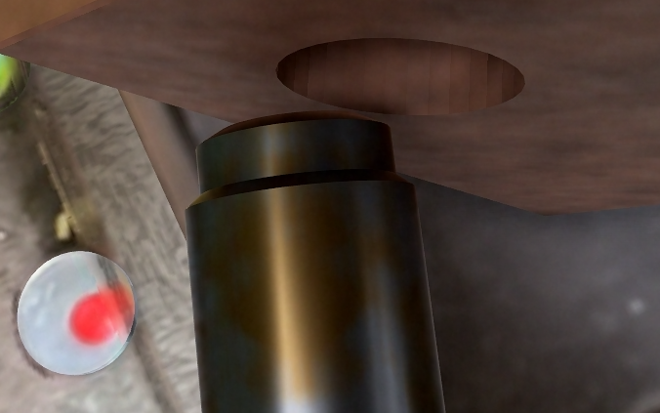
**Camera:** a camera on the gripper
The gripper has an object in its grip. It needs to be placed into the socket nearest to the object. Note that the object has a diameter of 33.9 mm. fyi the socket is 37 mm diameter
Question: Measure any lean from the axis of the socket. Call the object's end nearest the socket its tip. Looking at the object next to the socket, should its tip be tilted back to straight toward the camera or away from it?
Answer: Its tip should be tilted back away from the camera.
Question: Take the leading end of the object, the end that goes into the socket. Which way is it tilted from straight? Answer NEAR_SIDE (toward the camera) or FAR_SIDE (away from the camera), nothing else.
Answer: NEAR_SIDE
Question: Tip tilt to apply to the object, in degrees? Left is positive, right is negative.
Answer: -11°
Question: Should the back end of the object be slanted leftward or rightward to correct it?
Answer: It should be slanted leftward.
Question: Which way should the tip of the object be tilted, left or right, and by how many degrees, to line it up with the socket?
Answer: Right, 11 degrees
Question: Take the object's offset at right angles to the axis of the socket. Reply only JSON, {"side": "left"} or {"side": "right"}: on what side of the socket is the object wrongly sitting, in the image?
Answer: {"side": "left"}
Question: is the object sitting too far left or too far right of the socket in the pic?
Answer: too far left
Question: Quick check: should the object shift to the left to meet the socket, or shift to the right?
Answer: It should shift to the right.
